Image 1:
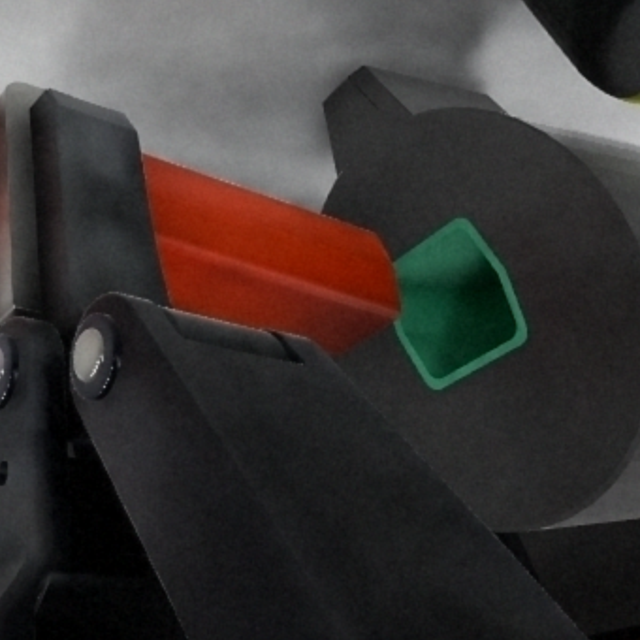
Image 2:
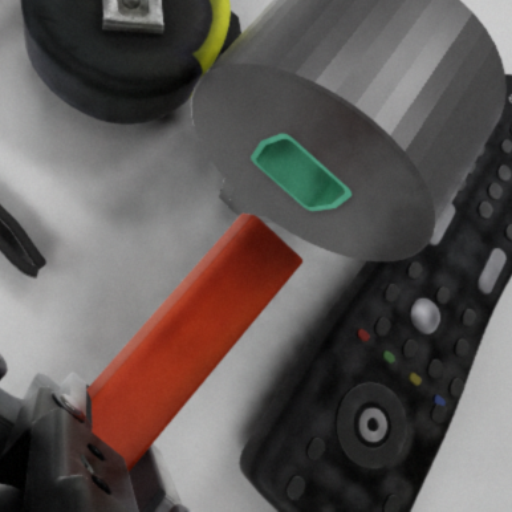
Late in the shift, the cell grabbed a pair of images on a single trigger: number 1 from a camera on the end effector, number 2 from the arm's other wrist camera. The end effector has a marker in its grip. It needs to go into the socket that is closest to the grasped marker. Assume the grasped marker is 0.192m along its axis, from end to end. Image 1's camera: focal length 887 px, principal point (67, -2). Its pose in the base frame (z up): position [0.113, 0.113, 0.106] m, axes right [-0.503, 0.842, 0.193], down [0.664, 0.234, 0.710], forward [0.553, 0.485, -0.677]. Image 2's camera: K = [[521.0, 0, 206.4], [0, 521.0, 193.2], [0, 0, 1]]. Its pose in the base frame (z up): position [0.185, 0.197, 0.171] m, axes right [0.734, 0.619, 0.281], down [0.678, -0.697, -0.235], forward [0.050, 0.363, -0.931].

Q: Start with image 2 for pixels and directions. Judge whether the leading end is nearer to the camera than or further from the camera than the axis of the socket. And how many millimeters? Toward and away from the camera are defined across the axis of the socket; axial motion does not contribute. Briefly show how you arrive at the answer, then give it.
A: Image 2: leading end at (270, 238), socket at (298, 175)
Image 1: leading end at (356, 293), socket at (448, 302)
Let g be the gap along the axis, d the offset away from image 2's camera, and s the offset to the right in image 2
s ≈ 3.8 mm
In image 2 it looks 17.7 mm out along the axis: 0.88 g + 0.48 d - 0.01 s = 17.7
In image 1 it looks -0.5 mm across the axis (down is positive): -0.74 d + 0.67 s = -0.5
Solving: g = 17.9 mm, d = 4.1 mm
Final answer: further, 4.1 mm
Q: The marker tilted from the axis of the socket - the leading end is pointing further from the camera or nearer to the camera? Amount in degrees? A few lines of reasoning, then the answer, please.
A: If it were straight, the marker would be seen about 69° from end-on
It's seen about 78° from end-on
Its tail end leans 78 - 69 = 9° further from the camera, so its leading end points nearer to the camera
Final answer: nearer, 9°
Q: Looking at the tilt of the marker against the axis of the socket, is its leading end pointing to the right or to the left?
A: right
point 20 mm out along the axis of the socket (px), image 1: (372, 297)
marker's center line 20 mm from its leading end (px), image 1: (271, 267)
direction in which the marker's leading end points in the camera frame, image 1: [0.86, 0.35, 0.36]
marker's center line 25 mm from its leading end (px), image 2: (207, 310)
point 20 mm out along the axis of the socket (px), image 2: (257, 230)
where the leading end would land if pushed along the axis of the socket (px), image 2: (305, 189)
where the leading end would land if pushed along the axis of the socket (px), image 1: (422, 298)
